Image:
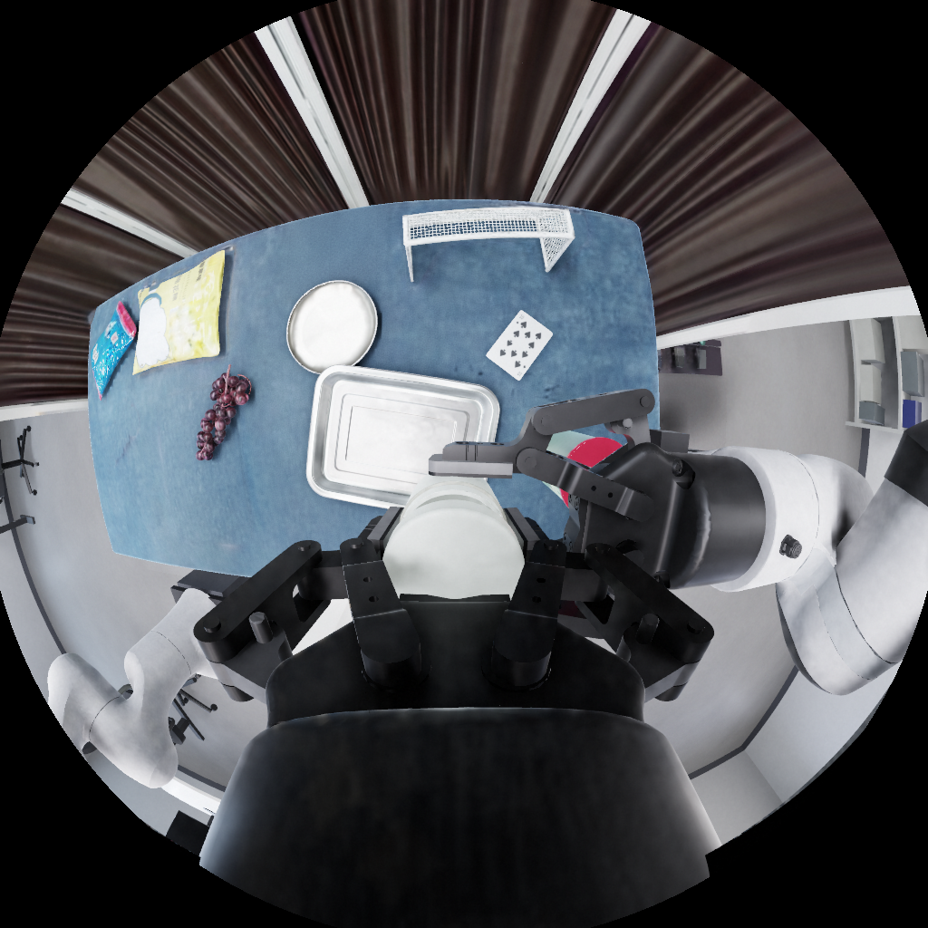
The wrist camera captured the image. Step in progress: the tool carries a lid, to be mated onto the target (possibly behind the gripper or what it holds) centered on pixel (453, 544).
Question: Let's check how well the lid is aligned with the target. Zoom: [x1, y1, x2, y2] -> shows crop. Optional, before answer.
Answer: [350, 430, 550, 630]
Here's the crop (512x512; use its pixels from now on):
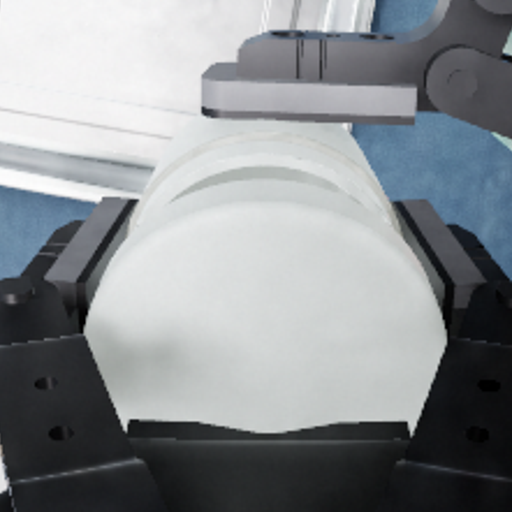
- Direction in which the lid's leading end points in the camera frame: [-0.03, -0.22, 0.97]
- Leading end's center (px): (264, 340)
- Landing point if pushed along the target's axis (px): (264, 325)
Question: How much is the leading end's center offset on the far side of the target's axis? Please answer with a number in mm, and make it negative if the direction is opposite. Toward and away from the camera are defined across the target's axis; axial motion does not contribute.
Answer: 5.7
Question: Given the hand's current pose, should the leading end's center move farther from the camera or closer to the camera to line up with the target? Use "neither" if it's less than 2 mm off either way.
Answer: Closer
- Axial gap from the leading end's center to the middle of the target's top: 5.4 mm
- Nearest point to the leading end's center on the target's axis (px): (264, 307)
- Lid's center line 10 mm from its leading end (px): (264, 375)
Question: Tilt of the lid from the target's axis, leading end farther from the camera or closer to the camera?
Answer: Closer
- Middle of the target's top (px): (264, 292)
